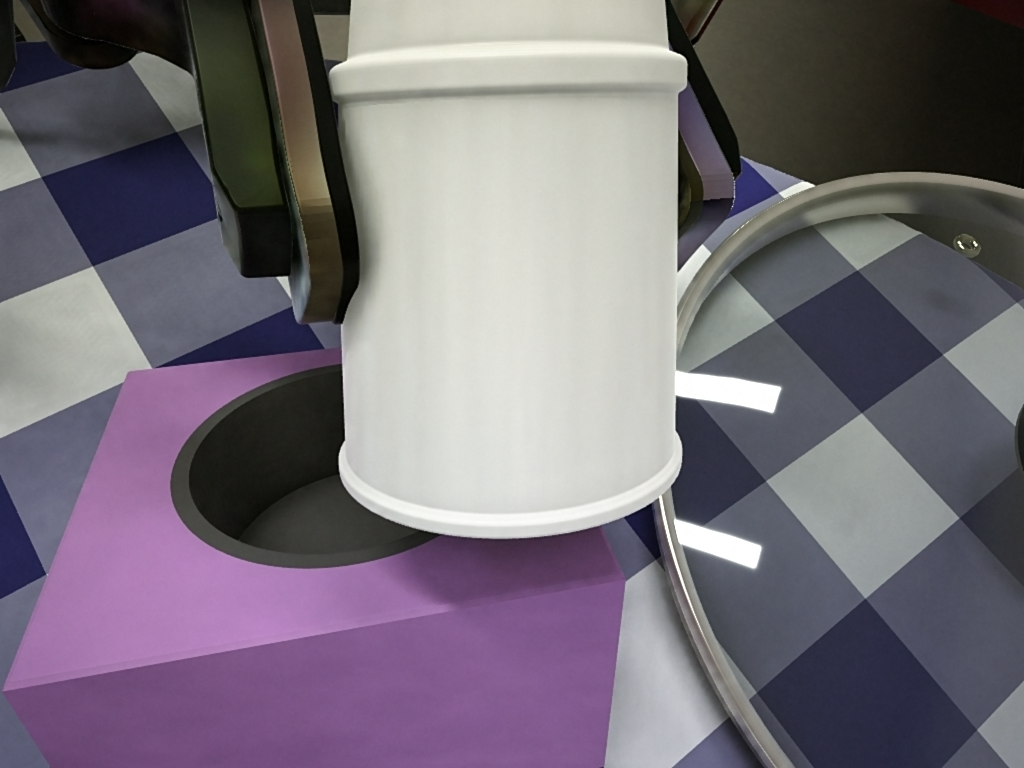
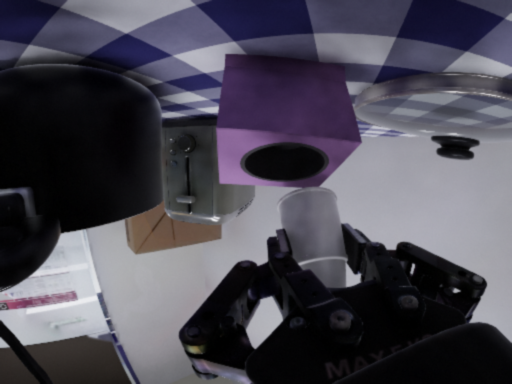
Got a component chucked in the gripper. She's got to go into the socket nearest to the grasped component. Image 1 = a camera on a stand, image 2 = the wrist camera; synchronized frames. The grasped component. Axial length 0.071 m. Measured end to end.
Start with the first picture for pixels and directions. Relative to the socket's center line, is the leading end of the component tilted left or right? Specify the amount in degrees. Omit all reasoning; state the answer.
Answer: 1 degree left
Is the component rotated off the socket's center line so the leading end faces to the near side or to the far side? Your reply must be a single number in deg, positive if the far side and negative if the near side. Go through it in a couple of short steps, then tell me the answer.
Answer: If it were straight, the component would be seen about 51° from end-on
It's seen about 65° from end-on
Its back end leans 65 - 51 = 14° to the far side, so its leading end points to the near side
Answer: -14
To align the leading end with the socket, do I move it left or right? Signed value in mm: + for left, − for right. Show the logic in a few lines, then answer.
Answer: Leading end at (511, 452), socket at (346, 446)
Gap along the axis ≈ 16.2 mm
Pushed straight in, it lands at (511, 537)
Its miss has a component of 154.5 px right
Scale that way ≈ 6.21 px/mm
Offset = 154.5 / 6.21 = 24.9 mm
Answer: 24.9
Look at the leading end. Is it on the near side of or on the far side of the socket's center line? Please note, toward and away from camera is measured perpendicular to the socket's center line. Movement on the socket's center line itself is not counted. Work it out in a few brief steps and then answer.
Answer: The first picture: leading end at (511, 452), socket at (346, 446)
The second picture: leading end at (307, 203), socket at (284, 165)
Let g be the gap along the axis, d the offset away from the first picture's camera, and s the offset to the right in the first picture
s ≈ 24.9 mm
In the first picture it looks -4.8 mm out along the axis: 0.79 g + 0.6 d - 0.07 s = -4.8
In the second picture it looks 29.1 mm out along the axis: 0.89 g - 0.43 d + 0.13 s = 29.1
Solving: g = 16.3 mm, d = -26.5 mm
Answer: Near side
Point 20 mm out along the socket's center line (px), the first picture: (330, 347)
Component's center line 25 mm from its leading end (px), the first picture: (506, 272)
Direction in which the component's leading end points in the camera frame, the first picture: [0.02, 0.94, 0.34]
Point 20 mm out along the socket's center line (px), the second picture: (286, 194)
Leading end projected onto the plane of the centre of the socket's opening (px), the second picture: (305, 183)
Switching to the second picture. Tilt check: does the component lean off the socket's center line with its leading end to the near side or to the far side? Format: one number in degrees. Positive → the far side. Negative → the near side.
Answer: 12
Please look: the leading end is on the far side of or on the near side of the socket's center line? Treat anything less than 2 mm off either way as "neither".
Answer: Far side
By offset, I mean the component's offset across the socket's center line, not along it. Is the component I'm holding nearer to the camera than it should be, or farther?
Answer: It's farther than it should be.
